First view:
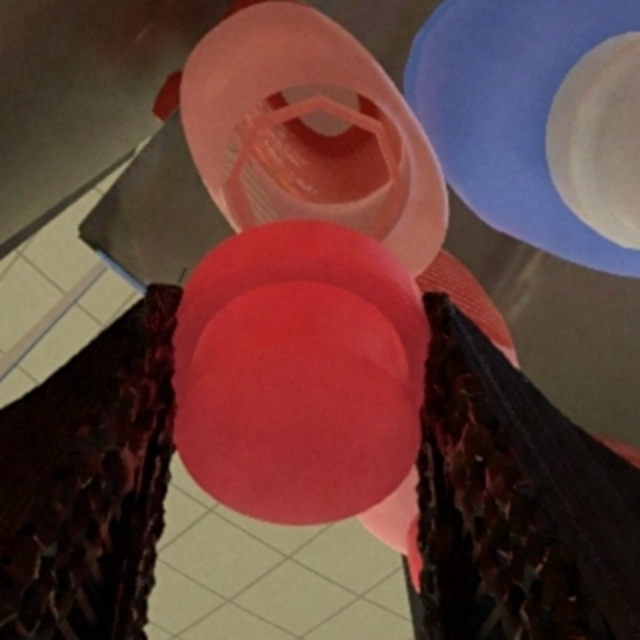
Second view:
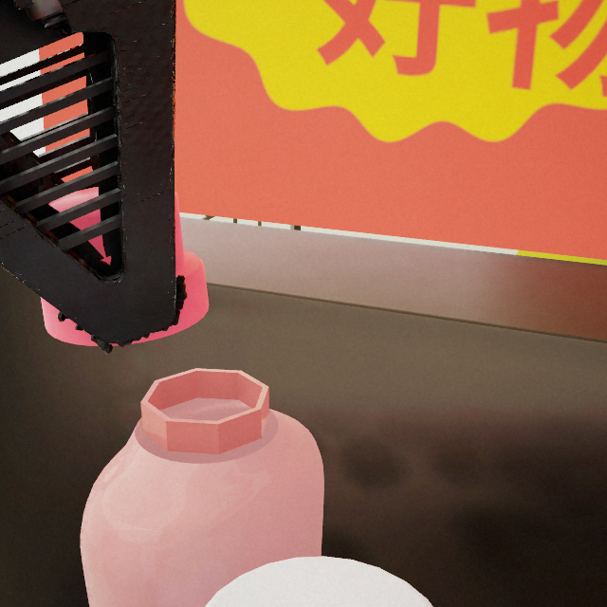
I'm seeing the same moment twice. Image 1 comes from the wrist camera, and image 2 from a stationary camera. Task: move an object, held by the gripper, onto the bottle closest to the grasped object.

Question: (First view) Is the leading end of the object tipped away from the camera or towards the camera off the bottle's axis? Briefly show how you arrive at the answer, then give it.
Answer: If it were straight, the object would be seen about 26° from end-on
It's seen about 29° from end-on
Its back end leans 29 - 26 = 3° away from the camera, so its leading end points towards the camera
Answer: Towards
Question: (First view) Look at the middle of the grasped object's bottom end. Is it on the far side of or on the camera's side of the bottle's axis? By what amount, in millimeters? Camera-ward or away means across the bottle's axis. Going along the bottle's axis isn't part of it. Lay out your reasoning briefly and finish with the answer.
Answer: The first view: leading end at (301, 334), bottle at (316, 189)
The second view: leading end at (128, 313), bottle at (206, 394)
Let g be the gap along the axis, d the offset away from the first view's camera, and s the offset to the right in the first view
s ≈ -1.9 mm
In the first view it looks 21.4 mm out along the axis: 0.24 g + 0.97 d + 0.03 s = 21.4
In the second view it looks 19.1 mm out along the axis: 0.9 g - 0.08 d - 0.44 s = 19.1
Solving: g = 21.8 mm, d = 16.7 mm
Answer: 16.7 mm to the far side
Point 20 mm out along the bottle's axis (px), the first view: (316, 223)
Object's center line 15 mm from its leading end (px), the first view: (299, 390)
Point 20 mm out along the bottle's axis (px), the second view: (203, 316)
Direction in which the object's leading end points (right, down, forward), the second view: [0.05, 0.93, 0.36]
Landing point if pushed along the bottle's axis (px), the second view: (134, 400)
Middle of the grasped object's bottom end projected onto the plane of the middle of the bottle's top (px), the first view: (303, 280)
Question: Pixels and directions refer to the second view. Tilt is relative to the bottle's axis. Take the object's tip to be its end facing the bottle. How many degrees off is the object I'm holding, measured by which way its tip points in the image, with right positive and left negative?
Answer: 3°
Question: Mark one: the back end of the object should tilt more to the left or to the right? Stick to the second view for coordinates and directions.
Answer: right
